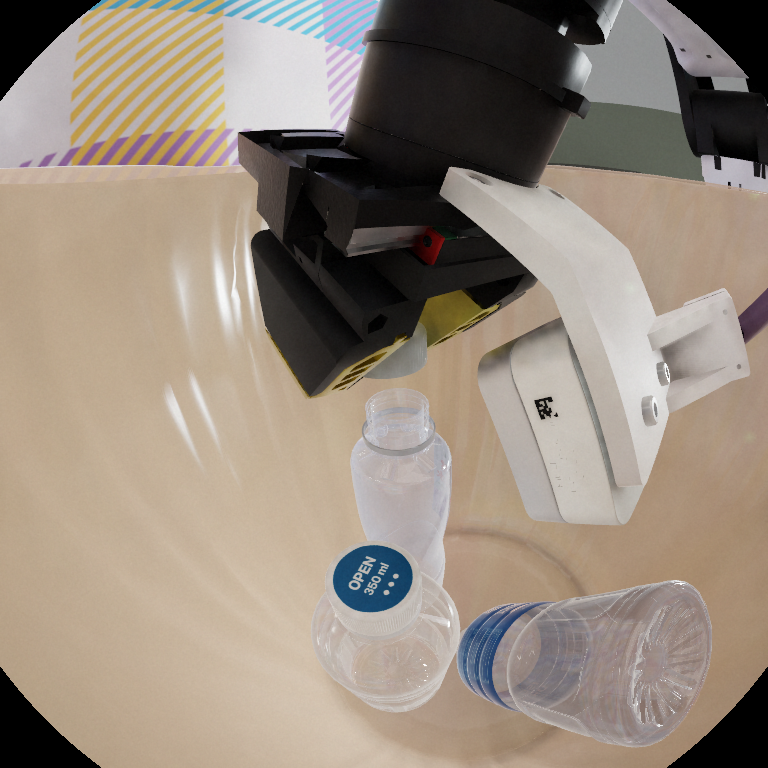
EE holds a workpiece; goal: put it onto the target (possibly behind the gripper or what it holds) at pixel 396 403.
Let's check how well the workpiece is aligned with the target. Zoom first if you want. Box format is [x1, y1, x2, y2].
[330, 330, 460, 460]
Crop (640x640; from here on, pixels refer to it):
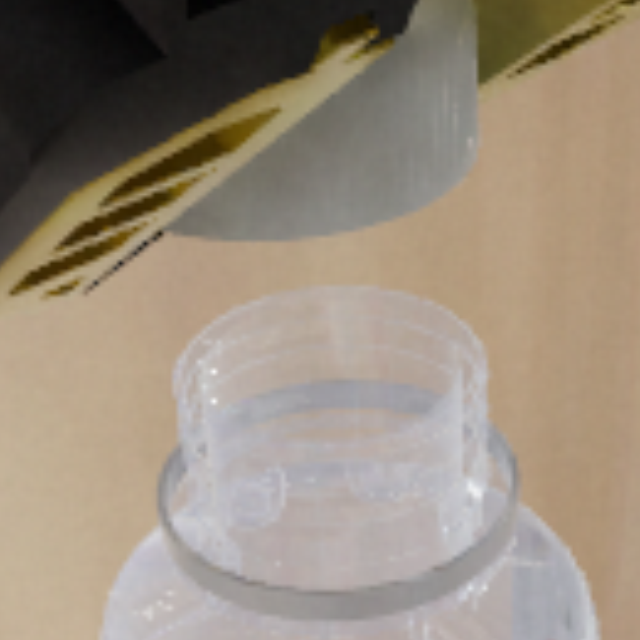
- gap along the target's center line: 19.2 mm
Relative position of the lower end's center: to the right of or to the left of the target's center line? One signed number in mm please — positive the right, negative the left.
-2.9
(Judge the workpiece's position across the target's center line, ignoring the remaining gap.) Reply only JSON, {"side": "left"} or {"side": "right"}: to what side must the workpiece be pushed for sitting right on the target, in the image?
{"side": "right"}
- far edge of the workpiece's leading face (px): (275, 76)
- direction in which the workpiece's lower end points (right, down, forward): [0.07, 0.88, 0.48]
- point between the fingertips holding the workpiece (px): (183, 186)
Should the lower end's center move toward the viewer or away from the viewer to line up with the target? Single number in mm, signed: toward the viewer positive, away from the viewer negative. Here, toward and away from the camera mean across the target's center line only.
4.5
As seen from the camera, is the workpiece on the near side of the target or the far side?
far
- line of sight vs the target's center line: 58 degrees
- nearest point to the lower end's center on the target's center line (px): (315, 168)
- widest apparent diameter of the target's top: 316 px
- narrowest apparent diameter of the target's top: 169 px
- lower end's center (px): (280, 149)
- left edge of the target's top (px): (170, 371)
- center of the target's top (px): (329, 360)
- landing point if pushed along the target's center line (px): (295, 337)
